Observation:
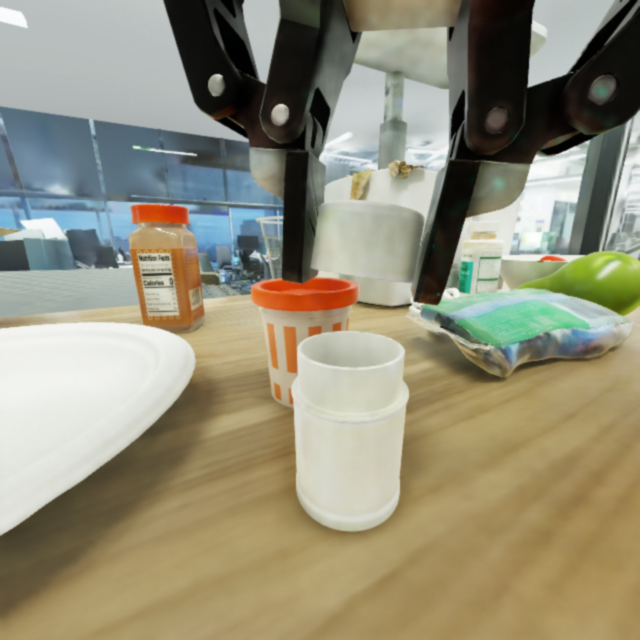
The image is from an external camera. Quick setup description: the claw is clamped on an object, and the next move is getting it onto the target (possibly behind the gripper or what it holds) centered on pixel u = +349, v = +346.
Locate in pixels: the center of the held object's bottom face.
[360, 275]
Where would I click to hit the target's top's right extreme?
[404, 347]
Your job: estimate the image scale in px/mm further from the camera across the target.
1.2
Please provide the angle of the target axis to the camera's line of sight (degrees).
70
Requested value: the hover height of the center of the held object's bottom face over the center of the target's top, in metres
0.0178
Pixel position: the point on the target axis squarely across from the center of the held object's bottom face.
[350, 282]
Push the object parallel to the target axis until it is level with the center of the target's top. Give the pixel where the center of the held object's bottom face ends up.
[359, 328]
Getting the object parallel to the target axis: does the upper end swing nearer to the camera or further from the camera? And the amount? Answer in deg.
4° nearer
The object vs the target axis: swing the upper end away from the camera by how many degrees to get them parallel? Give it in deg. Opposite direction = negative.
-4
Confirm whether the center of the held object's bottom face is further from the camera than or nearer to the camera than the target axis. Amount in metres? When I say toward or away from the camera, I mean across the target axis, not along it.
0.0178 m further
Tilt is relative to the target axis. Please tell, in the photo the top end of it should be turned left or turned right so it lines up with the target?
left
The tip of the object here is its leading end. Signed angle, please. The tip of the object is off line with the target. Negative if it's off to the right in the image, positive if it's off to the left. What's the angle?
8°
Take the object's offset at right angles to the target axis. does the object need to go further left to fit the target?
yes
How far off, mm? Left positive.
-2.9 mm
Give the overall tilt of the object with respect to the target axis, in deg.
9
